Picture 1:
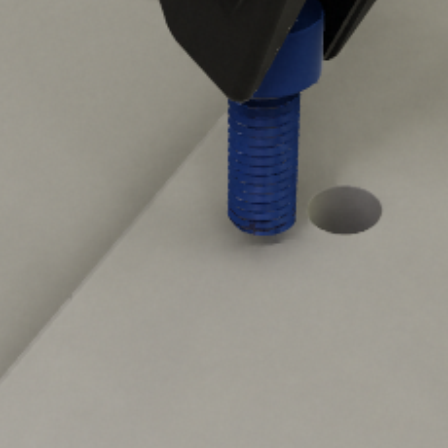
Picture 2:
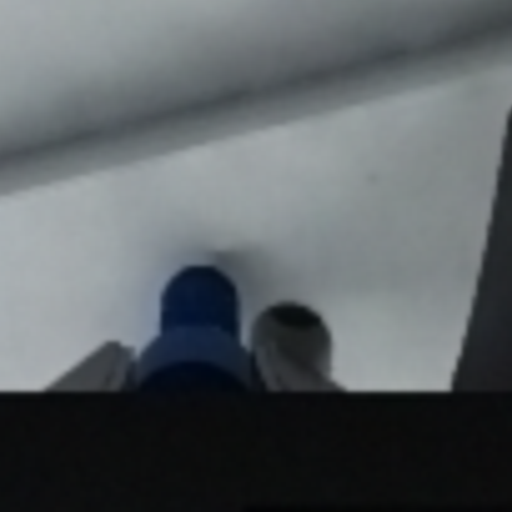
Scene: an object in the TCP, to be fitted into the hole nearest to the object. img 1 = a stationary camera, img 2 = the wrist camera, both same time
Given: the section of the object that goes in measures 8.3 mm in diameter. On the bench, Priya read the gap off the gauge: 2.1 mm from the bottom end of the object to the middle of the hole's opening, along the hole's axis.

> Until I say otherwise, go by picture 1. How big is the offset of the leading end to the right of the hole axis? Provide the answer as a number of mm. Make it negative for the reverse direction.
-10.0

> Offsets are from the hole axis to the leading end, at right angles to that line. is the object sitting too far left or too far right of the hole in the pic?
too far left

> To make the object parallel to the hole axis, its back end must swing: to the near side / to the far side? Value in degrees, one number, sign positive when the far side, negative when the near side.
-5

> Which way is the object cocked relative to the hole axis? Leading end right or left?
Left

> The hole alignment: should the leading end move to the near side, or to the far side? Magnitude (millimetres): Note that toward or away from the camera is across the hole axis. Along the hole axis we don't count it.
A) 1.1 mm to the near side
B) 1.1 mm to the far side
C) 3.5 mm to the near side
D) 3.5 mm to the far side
D

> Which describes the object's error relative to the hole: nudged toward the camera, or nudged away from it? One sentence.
It's nudged toward the camera.

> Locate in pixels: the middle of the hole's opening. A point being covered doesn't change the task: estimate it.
(344, 208)

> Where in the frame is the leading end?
(261, 216)

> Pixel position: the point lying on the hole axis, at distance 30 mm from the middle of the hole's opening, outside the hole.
(345, 1)

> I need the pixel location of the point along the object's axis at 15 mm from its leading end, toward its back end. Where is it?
(262, 109)

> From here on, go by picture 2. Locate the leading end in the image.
(200, 303)

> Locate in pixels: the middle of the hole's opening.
(290, 347)

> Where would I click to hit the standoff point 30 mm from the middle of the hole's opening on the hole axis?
(266, 510)

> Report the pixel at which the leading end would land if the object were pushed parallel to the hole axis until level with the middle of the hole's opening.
(202, 294)

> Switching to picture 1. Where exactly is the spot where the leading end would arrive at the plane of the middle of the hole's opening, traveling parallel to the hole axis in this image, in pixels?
(262, 229)
